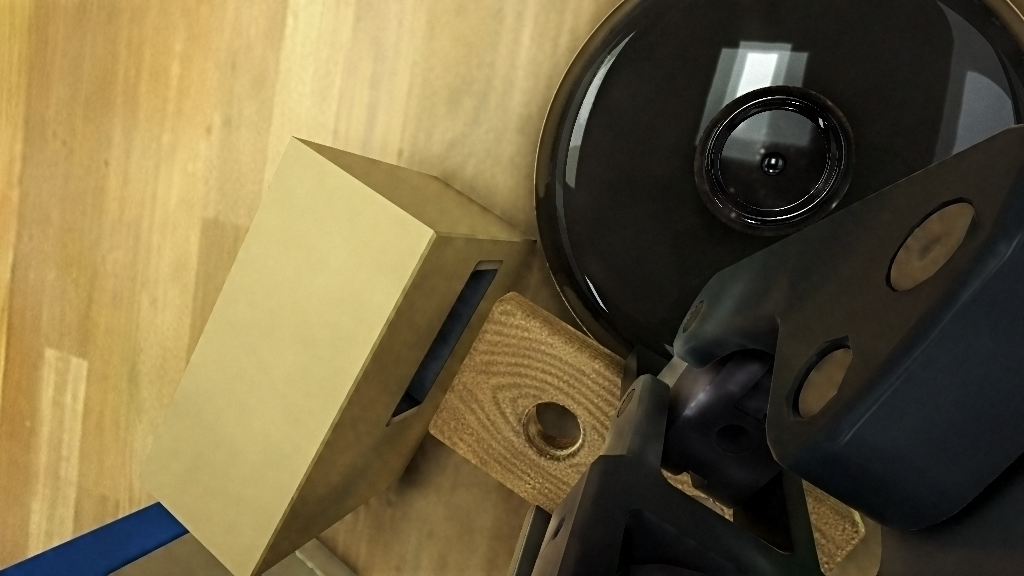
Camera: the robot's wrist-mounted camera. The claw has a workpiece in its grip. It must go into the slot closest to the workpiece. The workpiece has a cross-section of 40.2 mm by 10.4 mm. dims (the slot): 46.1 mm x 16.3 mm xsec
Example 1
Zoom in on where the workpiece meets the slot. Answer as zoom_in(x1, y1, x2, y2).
zoom_in(280, 130, 660, 510)
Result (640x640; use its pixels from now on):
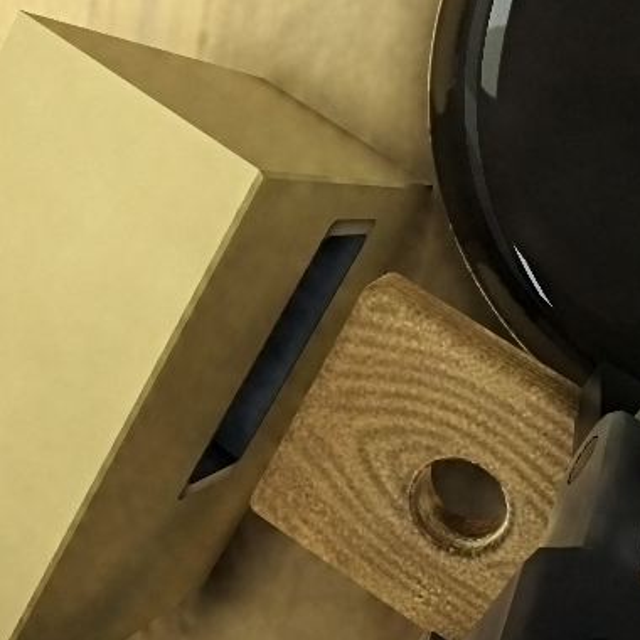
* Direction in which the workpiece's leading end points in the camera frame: [-0.84, -0.52, 0.17]

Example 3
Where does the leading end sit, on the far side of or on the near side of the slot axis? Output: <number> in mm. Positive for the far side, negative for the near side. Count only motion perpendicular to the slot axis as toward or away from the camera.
-11.2

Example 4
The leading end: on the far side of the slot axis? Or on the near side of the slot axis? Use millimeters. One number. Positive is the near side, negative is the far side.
11.2

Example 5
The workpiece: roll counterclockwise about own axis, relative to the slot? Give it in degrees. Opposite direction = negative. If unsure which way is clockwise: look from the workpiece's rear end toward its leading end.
6

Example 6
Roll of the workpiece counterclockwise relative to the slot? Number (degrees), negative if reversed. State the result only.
6

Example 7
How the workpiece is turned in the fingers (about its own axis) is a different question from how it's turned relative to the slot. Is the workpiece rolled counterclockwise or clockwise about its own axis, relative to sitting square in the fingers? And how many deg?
Counterclockwise, 5°
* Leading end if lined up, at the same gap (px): (332, 397)
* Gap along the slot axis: 10.8 mm
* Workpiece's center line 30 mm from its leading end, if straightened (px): (488, 513)
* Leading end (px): (316, 388)
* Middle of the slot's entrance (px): (278, 358)
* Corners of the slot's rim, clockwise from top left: (327, 235), (367, 233), (237, 462), (186, 487)
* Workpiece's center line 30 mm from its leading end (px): (493, 505)
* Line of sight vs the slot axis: 73°
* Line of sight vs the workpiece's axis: 81°

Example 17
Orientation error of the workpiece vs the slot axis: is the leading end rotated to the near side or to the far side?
Near side

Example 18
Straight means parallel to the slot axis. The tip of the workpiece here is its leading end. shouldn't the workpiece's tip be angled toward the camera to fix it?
no
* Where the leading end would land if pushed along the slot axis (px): (258, 346)

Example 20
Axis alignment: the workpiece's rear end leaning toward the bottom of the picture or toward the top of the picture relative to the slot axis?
Up

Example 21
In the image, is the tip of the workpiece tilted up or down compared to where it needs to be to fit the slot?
down
